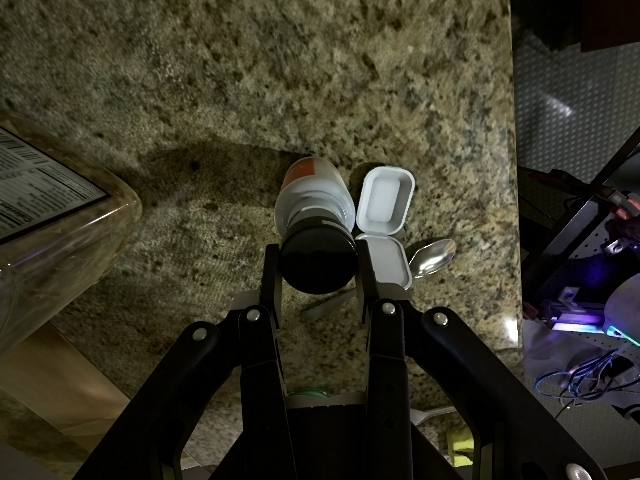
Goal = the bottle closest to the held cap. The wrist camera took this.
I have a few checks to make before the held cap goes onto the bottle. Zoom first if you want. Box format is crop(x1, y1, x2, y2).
crop(270, 190, 400, 320)
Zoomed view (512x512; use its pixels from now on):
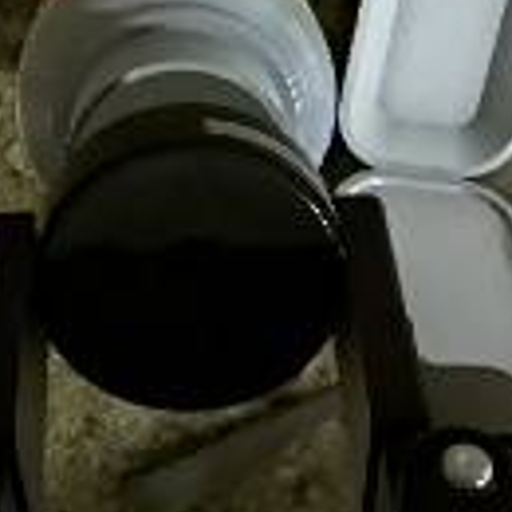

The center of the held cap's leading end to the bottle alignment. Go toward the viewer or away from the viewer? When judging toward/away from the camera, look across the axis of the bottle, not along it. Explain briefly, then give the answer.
Leading end at (188, 235), bottle at (181, 171)
Gap along the axis ≈ 2.9 mm
Pushed straight on, it lands at (187, 225)
Its miss has a component of 55.1 px away from the viewer
Scale that way ≈ 6.52 px/mm
Offset = 55.1 / 6.52 = 8.5 mm
Answer: toward

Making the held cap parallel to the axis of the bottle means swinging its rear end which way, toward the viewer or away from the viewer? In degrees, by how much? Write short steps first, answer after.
If it were straight, the held cap would be seen about 28° from end-on
It's seen about 29° from end-on
Its rear end leans 29 - 28 = 1° away from the viewer, so its leading end points toward the viewer
Answer: 1° toward
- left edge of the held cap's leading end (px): (42, 245)
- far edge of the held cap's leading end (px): (195, 354)
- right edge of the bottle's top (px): (297, 163)
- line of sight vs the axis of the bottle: 24°
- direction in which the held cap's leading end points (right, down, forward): [-0.04, -0.46, 0.89]
